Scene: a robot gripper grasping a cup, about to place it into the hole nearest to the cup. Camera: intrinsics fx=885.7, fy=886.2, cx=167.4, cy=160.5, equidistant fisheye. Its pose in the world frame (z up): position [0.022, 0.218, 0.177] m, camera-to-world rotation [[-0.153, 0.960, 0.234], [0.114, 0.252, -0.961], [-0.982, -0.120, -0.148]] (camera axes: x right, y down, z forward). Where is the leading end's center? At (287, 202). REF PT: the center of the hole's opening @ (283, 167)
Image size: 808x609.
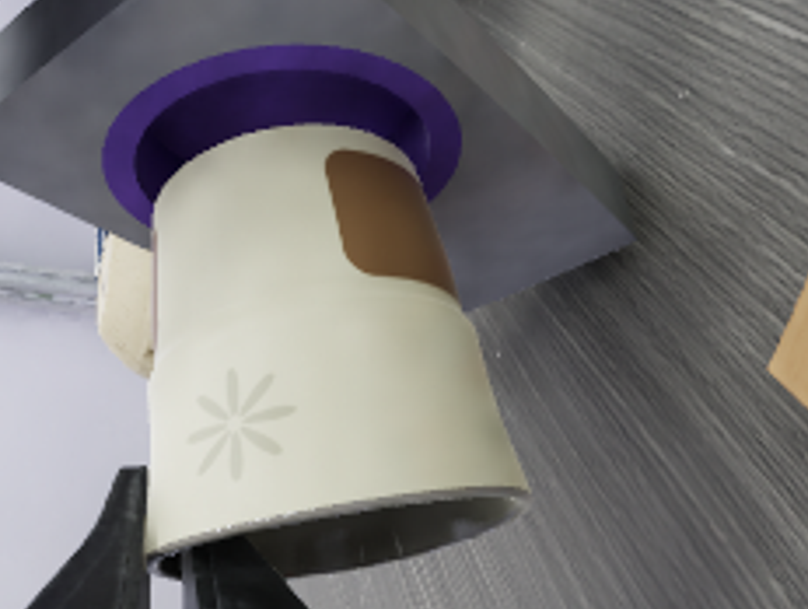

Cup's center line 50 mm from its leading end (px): (316, 395)
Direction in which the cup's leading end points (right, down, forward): [-0.06, -0.80, 0.60]
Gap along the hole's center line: 5.9 mm
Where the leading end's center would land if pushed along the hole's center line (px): (286, 181)
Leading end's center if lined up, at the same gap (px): (284, 188)

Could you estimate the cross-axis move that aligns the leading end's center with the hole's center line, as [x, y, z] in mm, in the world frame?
[-4.4, 3.7, 2.5]

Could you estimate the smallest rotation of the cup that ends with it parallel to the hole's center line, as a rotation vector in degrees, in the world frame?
[3, -2, -2]

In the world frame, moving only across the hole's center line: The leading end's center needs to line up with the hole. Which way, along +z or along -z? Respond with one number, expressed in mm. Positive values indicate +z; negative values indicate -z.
2.5

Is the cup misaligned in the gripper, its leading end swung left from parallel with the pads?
Yes

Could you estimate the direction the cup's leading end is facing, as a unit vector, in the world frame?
[-0.62, -0.78, 0.06]

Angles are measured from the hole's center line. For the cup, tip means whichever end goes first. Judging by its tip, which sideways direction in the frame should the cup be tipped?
Right

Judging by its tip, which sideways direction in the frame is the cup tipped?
Left

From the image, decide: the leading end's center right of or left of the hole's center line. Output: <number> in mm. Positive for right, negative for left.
0.4

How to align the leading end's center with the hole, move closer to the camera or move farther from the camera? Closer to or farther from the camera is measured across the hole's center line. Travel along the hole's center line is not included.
Closer

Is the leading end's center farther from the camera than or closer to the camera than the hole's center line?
Farther
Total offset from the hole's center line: 6.3 mm
